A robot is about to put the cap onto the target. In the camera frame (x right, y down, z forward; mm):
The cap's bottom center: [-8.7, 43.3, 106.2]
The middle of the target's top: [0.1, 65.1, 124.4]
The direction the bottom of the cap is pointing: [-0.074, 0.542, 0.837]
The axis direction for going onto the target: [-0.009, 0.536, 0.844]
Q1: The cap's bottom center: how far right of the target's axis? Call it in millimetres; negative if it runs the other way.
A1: -9.0
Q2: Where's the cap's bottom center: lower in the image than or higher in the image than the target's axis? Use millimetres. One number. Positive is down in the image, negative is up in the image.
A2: -8.7
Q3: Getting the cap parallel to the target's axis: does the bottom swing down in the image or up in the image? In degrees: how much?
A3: Up, 0.5°
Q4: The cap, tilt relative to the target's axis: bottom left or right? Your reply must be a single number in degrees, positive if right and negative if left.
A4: -3.7
